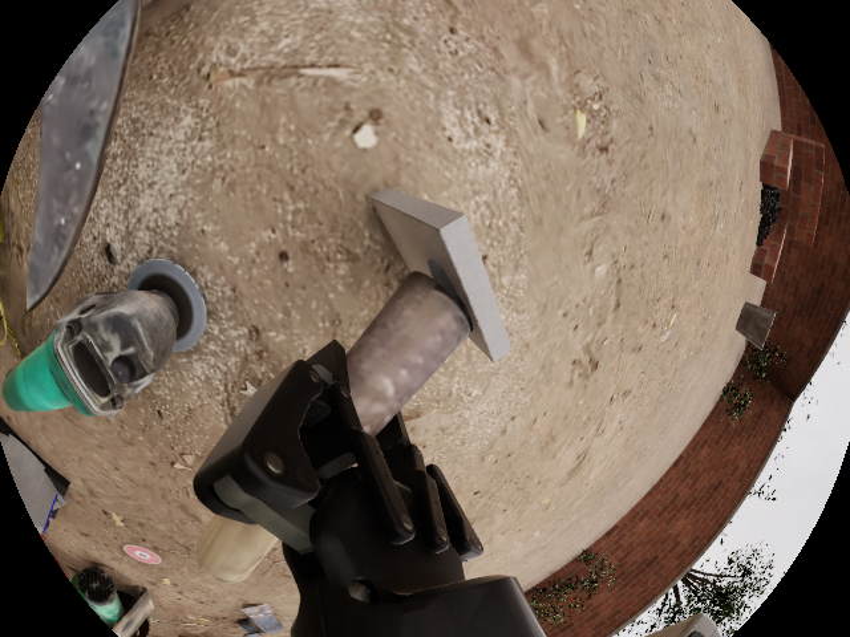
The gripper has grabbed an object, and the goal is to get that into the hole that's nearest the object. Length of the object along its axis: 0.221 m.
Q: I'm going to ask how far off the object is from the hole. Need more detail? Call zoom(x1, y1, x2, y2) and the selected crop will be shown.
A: zoom(290, 220, 540, 470)
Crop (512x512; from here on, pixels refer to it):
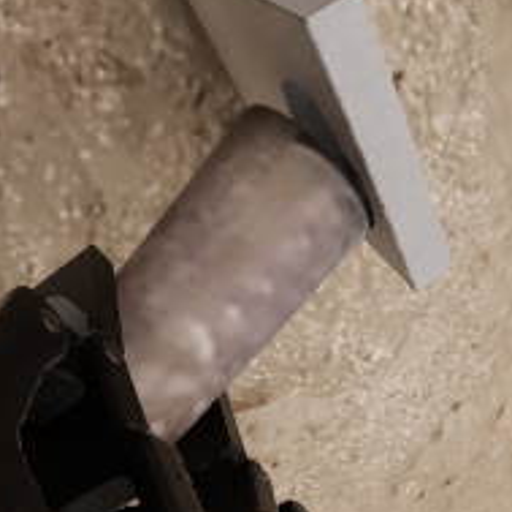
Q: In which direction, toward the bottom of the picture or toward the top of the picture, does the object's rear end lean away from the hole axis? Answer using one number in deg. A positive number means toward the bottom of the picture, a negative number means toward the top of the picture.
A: 15
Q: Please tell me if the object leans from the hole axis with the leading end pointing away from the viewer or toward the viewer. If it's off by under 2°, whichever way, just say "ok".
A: Away
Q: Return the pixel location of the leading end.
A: (305, 172)
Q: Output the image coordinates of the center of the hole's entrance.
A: (328, 155)
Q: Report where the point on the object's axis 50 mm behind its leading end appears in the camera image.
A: (197, 303)
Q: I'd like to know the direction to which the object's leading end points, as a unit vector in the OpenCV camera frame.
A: [0.61, -0.73, 0.31]
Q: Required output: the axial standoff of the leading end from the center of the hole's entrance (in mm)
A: 9.4 mm
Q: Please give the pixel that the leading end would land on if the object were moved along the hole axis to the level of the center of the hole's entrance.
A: (331, 155)
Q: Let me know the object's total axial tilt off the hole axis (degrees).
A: 20°
